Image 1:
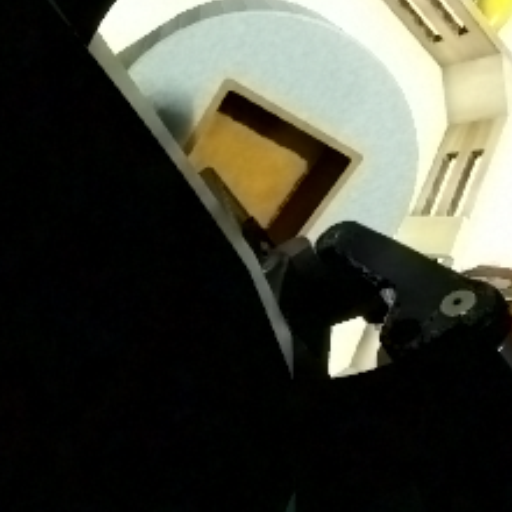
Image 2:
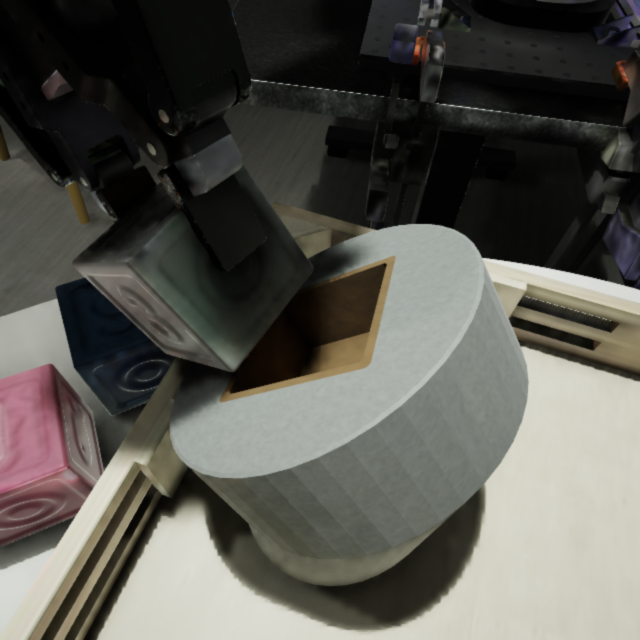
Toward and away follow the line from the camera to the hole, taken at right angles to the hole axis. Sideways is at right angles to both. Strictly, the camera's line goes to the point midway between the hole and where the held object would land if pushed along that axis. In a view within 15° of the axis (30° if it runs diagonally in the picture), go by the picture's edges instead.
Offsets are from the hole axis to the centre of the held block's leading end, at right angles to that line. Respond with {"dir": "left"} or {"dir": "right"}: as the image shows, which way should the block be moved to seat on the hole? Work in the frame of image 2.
{"dir": "right"}
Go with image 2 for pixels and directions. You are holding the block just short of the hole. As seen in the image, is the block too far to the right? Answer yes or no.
No
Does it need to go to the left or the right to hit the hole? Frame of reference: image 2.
right
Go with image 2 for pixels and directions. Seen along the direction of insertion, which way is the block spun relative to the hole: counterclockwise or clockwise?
It's spun clockwise.
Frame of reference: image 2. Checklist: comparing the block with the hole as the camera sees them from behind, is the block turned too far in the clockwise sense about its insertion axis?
Yes
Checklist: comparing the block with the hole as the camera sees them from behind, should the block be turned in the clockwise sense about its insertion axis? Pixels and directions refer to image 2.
No
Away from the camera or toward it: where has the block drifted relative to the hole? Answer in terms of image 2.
Away from it
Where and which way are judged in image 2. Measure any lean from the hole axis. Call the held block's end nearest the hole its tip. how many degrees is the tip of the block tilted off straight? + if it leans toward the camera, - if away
-6°
